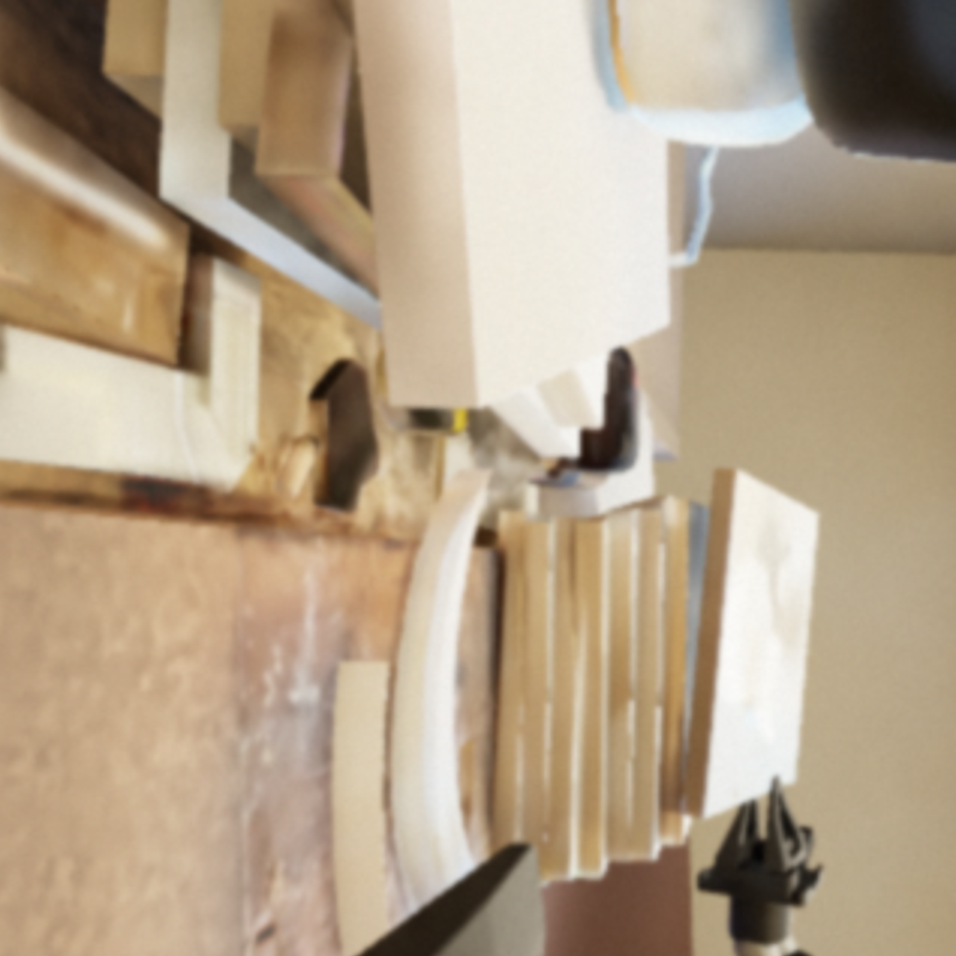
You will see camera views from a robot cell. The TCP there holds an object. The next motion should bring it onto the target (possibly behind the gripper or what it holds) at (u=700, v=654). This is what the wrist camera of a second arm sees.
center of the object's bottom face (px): [749, 642]
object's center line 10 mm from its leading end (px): [760, 643]
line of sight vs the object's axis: 71 deg
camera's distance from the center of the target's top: 87.7 cm

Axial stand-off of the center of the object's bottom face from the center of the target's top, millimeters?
Can't tell exactly from this far: about 0 to 72 mm. A closer look would settle it.
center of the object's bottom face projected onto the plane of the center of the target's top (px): [699, 641]

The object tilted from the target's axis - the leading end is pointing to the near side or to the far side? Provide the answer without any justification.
far side

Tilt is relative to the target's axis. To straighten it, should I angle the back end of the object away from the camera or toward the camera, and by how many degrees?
Away from the camera, 16 degrees

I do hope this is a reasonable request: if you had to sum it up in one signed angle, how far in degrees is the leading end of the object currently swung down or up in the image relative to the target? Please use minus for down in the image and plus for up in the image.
+4°

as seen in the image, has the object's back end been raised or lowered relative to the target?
it's been lowered.

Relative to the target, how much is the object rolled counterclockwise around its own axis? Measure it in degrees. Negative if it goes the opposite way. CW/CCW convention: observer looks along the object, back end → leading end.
-6

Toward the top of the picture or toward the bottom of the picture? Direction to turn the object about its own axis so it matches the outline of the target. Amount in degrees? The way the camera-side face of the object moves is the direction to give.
6 deg down
